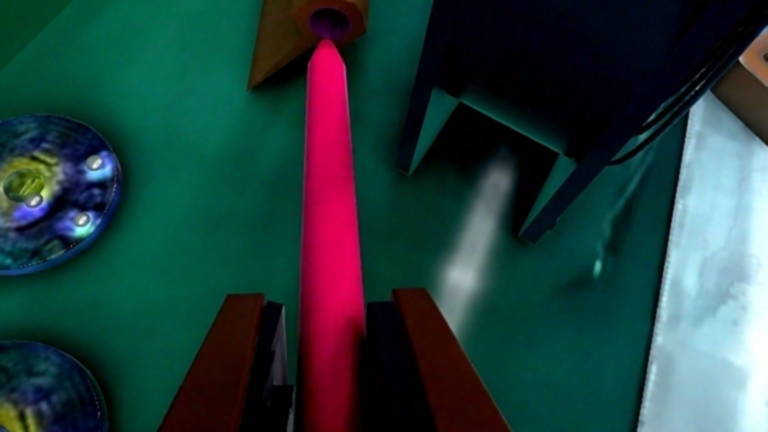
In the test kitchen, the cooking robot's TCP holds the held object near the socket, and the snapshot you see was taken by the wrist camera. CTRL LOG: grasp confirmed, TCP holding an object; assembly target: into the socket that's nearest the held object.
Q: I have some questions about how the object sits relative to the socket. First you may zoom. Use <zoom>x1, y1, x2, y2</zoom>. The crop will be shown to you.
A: <zoom>260, 0, 470, 210</zoom>
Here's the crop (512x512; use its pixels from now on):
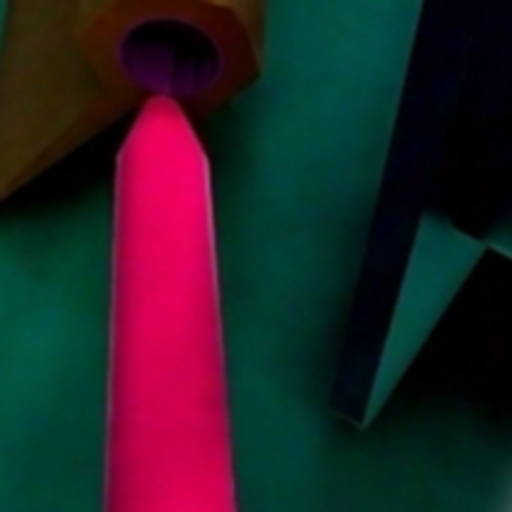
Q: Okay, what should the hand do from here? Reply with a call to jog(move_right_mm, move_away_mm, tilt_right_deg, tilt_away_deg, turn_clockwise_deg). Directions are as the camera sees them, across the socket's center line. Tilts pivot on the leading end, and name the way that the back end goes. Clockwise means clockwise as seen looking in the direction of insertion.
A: jog(0.3, -5.8, -3, 24, 0)
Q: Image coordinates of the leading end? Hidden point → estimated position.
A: [161, 115]
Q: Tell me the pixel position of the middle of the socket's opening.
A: [170, 57]
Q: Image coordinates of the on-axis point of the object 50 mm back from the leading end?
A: [167, 424]
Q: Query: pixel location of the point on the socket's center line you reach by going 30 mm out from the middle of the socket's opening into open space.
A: [141, 324]
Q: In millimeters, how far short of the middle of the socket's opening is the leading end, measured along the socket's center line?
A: 1.7 mm
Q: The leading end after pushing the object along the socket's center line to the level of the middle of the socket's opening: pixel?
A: [162, 101]
